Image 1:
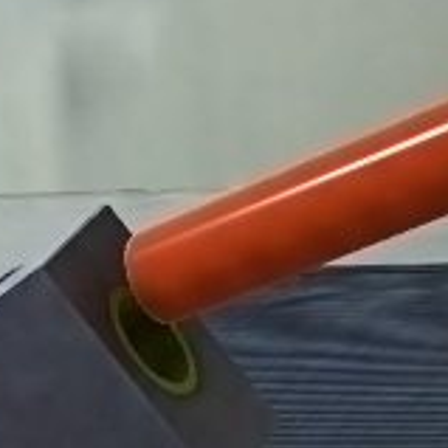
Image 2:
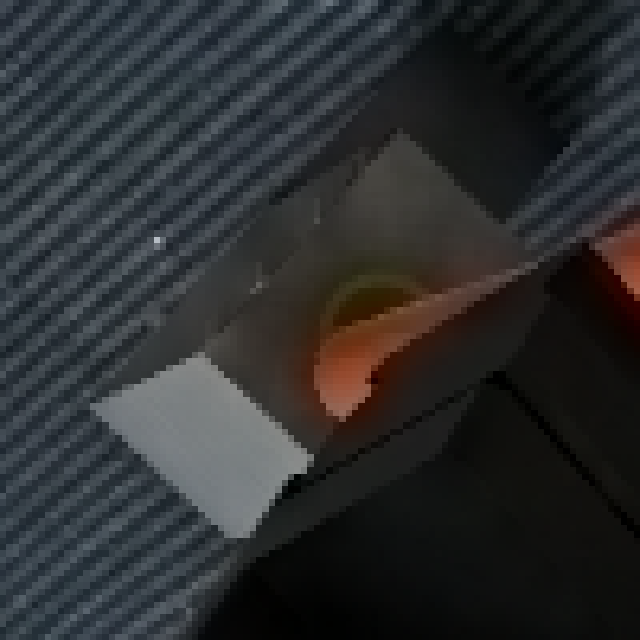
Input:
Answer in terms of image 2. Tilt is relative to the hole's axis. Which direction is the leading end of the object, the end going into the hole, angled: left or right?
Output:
left
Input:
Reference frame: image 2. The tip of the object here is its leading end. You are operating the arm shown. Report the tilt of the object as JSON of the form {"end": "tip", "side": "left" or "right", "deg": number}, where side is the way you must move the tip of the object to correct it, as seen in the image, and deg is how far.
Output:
{"end": "tip", "side": "right", "deg": 13}
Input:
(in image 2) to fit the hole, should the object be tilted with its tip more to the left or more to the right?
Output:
right
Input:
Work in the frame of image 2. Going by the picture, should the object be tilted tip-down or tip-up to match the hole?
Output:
tip-up
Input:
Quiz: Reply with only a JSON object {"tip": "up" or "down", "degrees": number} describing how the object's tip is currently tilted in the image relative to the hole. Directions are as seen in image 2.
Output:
{"tip": "down", "degrees": 4}
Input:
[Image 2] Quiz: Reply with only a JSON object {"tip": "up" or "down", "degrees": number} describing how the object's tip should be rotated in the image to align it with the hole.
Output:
{"tip": "up", "degrees": 4}
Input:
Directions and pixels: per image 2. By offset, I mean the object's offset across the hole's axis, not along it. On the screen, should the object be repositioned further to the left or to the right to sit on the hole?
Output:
It should be repositioned further to the right.
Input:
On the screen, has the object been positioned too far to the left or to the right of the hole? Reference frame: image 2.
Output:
It has been positioned too far to the left.
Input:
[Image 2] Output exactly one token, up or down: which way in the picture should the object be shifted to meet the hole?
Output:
up
